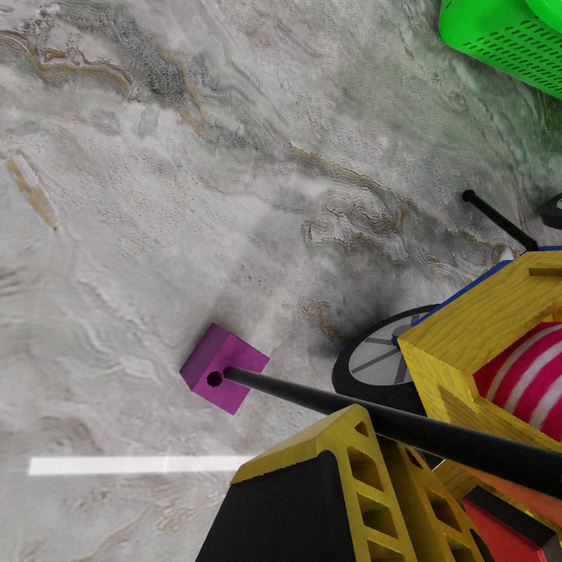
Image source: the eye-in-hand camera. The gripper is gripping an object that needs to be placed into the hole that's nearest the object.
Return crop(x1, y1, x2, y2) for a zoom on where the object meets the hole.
crop(190, 310, 290, 410)
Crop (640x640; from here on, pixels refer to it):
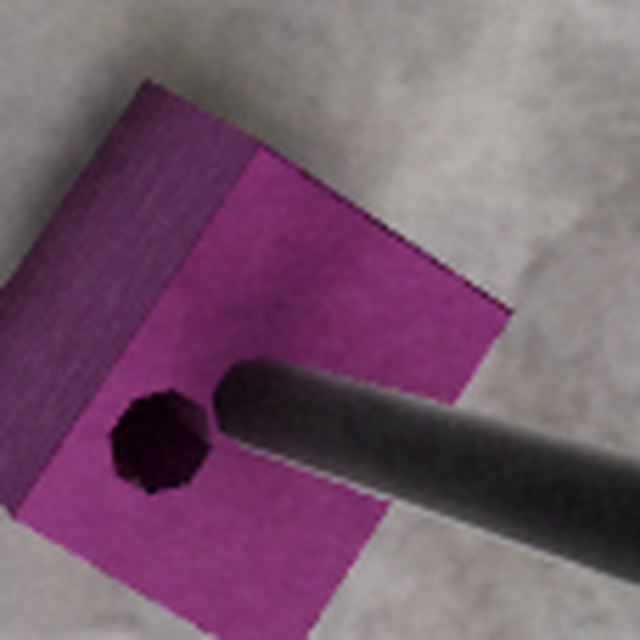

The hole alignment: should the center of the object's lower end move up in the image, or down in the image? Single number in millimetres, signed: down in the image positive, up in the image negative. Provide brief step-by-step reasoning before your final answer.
Leading end at (247, 399), hole at (161, 441)
Gap along the axis ≈ 3.1 mm
Pushed straight in, it lands at (239, 391)
Its miss has a component of 41.8 px up in the image
Scale that way ≈ 10.53 px/mm
Offset = 41.8 / 10.53 = 4.0 mm
Answer: 4.0

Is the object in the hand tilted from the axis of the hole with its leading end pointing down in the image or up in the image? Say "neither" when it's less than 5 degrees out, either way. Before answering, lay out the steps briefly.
Leading end at (247, 399)
50 mm back along its center line: (466, 468)
If it were straight, that would be at (421, 556)
The difference has a component of 80.6 px up in the image
At about 13.0 px/mm, that's 80.6 / 13.0 = 6.2 mm
Its tail end leans asin(6.2 / 50) = 7° that way, so its leading end points down in the image
Answer: Down

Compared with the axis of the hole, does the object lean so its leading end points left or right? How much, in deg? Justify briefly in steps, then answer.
Leading end at (247, 399)
50 mm back along its center line: (466, 468)
If it were straight, that would be at (421, 556)
The difference has a component of 48.2 px right
At about 12.49 px/mm, that's 48.2 / 12.49 = 3.9 mm
Its tail end leans asin(3.9 / 50) = 4° that way, so its leading end points left
Answer: Left, 4 degrees
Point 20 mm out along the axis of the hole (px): (214, 500)
